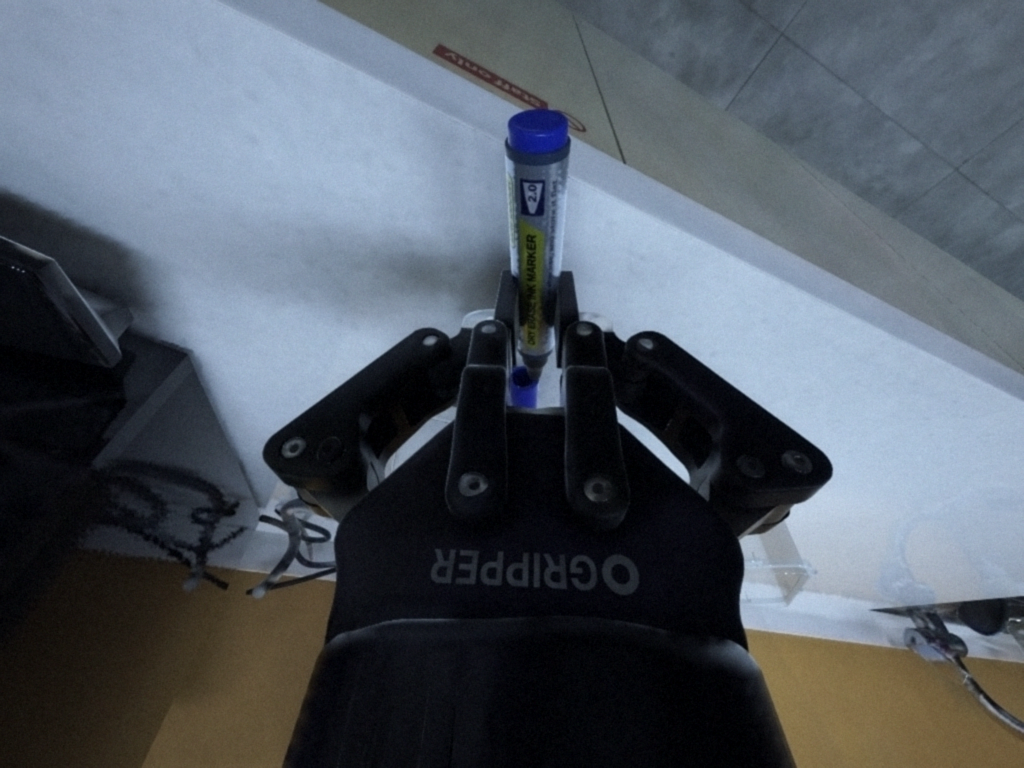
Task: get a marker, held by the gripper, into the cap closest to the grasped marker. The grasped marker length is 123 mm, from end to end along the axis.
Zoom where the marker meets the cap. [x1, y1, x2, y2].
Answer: [490, 330, 590, 430]
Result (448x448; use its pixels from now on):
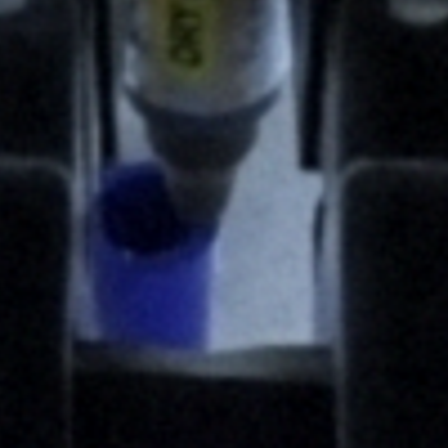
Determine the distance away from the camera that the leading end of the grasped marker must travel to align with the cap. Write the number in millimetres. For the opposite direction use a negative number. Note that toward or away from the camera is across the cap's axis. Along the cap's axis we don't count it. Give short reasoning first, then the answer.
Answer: Leading end at (200, 233), cap at (148, 214)
Gap along the axis ≈ 5.9 mm
Pushed straight in, it lands at (199, 262)
Its miss has a component of 48.0 px towards the camera
Scale that way ≈ 6.16 px/mm
Offset = 48.0 / 6.16 = 7.8 mm
So: 7.8
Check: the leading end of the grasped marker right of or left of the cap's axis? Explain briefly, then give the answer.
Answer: Leading end at (200, 233), cap at (148, 214)
Gap along the axis ≈ 5.9 mm
Pushed straight in, it lands at (199, 262)
Its miss has a component of 51.0 px right
Scale that way ≈ 7.9 px/mm
Offset = 51.0 / 7.9 = 6.5 mm
So: right
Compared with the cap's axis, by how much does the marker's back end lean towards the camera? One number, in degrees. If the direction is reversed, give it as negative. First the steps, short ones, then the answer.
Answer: Leading end at (200, 233)
30 mm back along its center line: (202, 72)
If it were straight, that would be at (203, 58)
The difference has a component of 13.5 px towards the camera
At about 6.65 px/mm, that's 13.5 / 6.65 = 2.0 mm
Its back end leans asin(2.0 / 30) = 4° that way, so its leading end points away from the camera
So: 4
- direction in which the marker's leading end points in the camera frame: [0.04, 0.57, 0.82]
